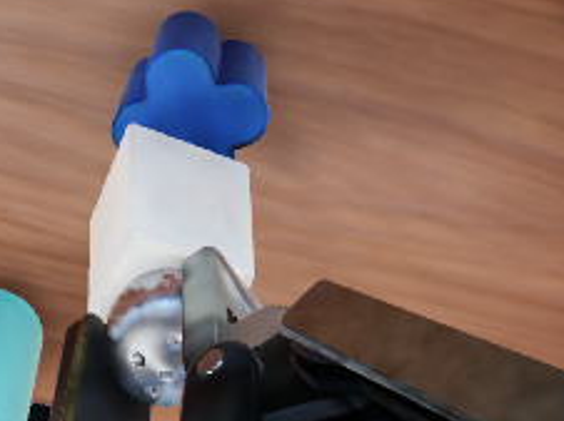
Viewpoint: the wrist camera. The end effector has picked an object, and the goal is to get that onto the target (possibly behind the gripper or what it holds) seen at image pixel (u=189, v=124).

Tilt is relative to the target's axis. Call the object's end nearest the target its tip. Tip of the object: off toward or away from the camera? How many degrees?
Away, 2.1°
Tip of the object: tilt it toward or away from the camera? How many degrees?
Toward, 2.1°
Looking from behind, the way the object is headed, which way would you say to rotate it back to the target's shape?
Clockwise.
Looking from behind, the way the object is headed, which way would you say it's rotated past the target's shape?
Counterclockwise.
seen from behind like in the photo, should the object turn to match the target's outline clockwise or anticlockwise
clockwise
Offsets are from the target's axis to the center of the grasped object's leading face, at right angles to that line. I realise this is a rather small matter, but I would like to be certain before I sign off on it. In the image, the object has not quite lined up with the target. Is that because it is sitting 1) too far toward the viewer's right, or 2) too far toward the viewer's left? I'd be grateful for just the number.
2
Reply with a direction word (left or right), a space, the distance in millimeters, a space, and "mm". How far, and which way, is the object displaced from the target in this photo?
left 2.7 mm
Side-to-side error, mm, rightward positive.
-2.7 mm
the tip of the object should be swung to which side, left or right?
right
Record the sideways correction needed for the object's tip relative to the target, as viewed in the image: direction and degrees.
Right, 3.7°
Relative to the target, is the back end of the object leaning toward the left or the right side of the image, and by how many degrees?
Toward the right side, 3.7 degrees
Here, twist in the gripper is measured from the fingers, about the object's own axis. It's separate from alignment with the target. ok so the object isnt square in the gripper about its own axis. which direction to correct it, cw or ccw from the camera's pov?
cw
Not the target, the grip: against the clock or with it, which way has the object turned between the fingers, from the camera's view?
against
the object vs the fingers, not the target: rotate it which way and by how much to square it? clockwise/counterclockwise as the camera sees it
clockwise, 34.3°
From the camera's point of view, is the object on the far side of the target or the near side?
The far side
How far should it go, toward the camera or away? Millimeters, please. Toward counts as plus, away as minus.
+17.0 mm
